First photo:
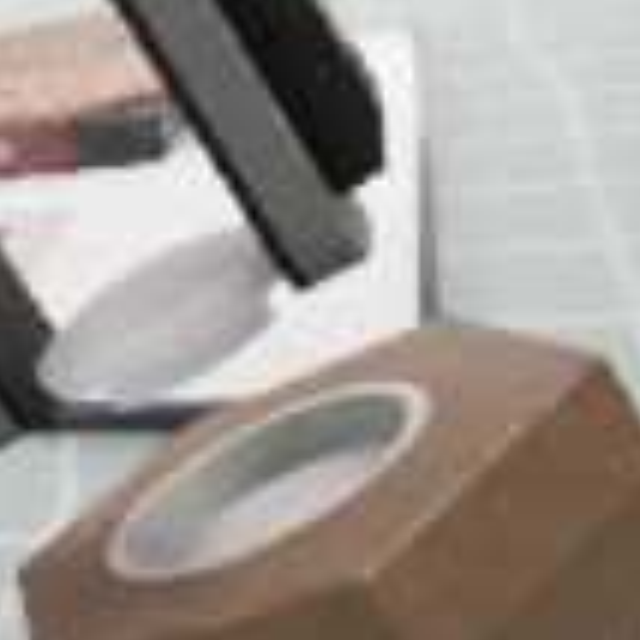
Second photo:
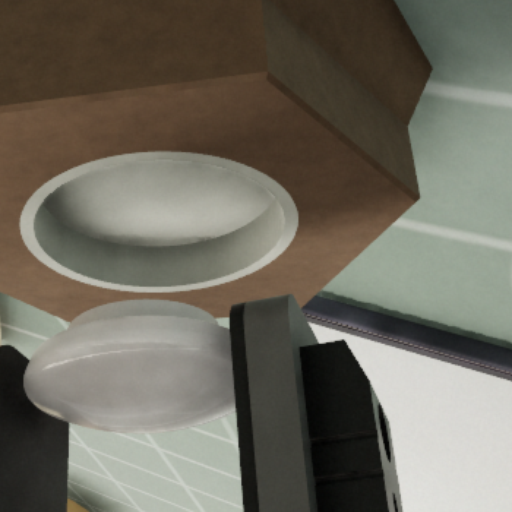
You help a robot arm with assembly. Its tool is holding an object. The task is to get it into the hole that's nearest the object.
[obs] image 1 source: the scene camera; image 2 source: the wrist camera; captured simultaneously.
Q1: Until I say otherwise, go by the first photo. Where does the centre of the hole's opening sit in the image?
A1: (257, 477)
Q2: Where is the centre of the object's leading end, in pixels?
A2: (192, 358)
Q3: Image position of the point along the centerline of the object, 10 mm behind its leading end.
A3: (142, 280)
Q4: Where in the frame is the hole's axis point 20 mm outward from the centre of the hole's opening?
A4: (161, 327)
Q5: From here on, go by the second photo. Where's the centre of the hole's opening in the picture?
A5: (159, 230)
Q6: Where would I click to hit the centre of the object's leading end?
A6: (143, 332)
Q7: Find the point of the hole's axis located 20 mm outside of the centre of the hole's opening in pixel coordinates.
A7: (162, 367)
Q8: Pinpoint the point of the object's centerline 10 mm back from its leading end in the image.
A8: (145, 408)
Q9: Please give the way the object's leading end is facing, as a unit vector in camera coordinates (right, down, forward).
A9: [-0.03, -0.86, 0.50]
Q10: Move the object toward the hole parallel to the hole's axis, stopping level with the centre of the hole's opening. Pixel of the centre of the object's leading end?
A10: (141, 224)
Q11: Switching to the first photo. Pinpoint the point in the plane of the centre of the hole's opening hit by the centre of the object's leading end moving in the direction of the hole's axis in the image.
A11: (269, 480)
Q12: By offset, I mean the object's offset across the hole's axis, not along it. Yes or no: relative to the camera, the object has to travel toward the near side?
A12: No
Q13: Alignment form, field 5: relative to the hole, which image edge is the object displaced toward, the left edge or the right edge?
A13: Right edge
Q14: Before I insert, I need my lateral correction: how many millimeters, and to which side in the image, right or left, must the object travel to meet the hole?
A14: 0.9 mm, left
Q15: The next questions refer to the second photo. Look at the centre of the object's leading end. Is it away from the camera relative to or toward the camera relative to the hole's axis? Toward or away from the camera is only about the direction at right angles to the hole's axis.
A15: Toward
